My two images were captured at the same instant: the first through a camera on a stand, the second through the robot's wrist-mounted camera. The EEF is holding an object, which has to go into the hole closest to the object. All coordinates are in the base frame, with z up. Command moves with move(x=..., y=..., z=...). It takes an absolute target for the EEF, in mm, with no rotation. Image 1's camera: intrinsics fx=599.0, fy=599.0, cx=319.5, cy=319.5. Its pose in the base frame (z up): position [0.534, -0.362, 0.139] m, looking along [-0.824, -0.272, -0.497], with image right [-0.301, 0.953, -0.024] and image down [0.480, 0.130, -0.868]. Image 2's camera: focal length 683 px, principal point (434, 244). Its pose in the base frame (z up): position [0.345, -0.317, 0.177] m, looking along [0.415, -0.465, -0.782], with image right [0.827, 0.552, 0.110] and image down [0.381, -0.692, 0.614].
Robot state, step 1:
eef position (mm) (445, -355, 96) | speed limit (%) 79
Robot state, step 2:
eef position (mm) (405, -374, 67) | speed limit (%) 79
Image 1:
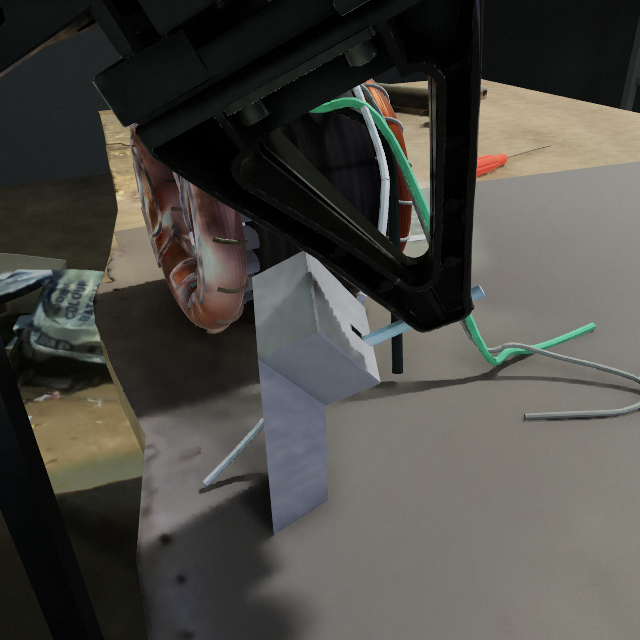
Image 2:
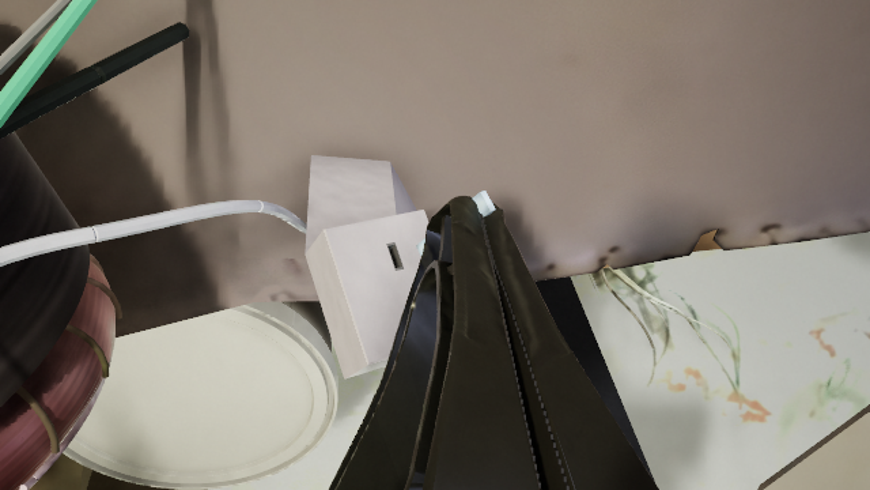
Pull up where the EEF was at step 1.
(445, -355, 96)
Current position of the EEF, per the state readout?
(405, -374, 67)
